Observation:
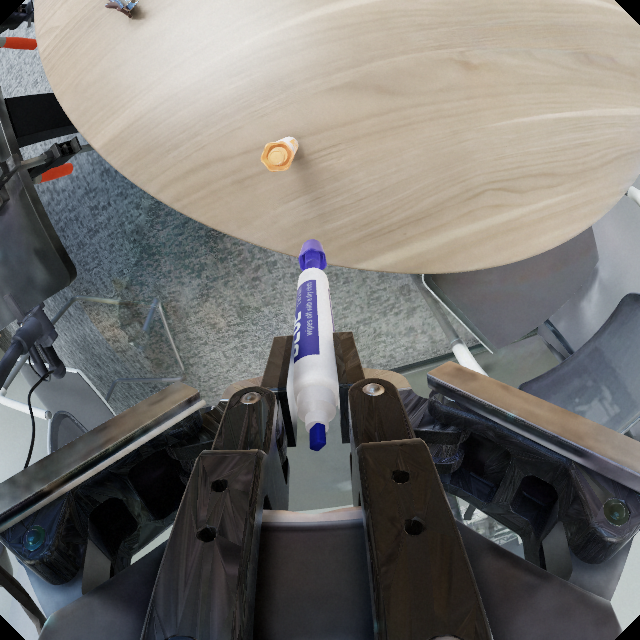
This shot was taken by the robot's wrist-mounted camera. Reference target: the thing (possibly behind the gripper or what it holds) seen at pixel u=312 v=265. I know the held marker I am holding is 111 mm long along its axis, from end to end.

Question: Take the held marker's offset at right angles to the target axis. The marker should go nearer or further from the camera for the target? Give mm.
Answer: Further, 2 mm.
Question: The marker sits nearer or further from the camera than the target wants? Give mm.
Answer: Nearer, 2 mm.
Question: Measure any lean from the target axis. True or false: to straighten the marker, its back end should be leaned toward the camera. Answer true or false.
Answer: false
